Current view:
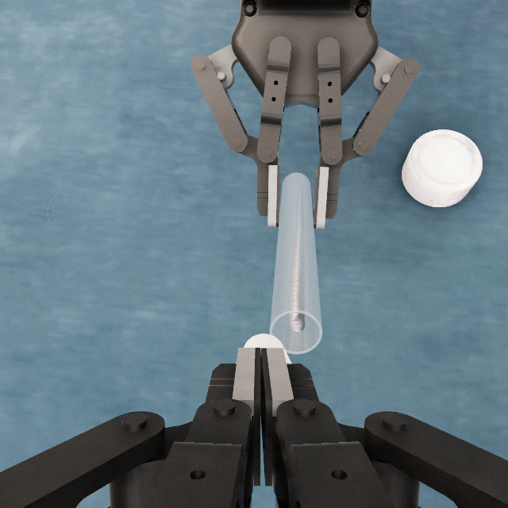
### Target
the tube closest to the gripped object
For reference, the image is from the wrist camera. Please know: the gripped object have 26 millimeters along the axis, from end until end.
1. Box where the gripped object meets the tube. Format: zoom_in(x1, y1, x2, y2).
zoom_in(190, 250, 350, 410)
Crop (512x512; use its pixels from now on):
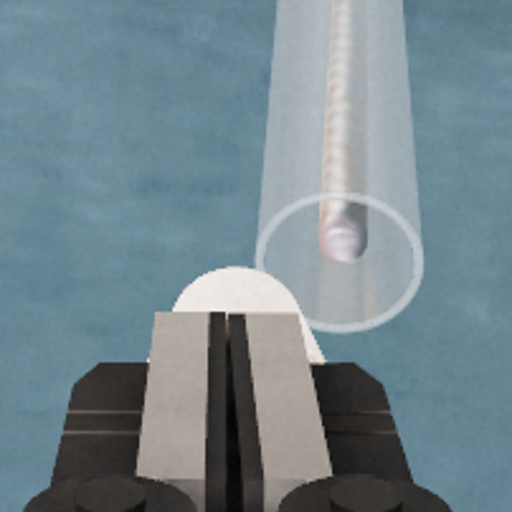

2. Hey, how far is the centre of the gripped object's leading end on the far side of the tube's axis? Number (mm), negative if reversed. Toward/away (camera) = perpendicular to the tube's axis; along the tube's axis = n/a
-4.3

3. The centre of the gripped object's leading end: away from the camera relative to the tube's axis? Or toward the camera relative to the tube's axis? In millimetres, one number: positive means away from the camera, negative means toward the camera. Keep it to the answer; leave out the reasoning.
-4.3

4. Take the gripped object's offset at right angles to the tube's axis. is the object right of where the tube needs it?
no

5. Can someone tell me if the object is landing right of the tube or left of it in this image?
It's landing left of it.

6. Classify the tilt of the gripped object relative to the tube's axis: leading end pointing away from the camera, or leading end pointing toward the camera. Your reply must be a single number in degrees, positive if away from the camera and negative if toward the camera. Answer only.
+16

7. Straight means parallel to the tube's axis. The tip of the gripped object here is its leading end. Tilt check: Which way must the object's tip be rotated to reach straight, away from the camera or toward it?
The tip must be rotated 16° toward the camera.

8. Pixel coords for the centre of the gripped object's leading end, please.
(236, 329)

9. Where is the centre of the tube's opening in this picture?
(339, 265)

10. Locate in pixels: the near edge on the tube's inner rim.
(342, 201)

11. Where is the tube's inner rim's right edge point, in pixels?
(414, 269)

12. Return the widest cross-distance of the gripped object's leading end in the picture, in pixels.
136 px

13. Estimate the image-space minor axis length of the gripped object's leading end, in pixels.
129 px

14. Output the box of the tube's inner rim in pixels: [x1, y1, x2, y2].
[265, 202, 412, 327]

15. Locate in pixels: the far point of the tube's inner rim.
(335, 327)

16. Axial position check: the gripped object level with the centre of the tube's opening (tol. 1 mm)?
No

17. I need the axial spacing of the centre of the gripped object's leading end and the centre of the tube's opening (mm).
20.4 mm

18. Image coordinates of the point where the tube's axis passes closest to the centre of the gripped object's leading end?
(339, 366)

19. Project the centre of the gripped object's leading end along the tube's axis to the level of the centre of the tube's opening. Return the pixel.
(245, 231)
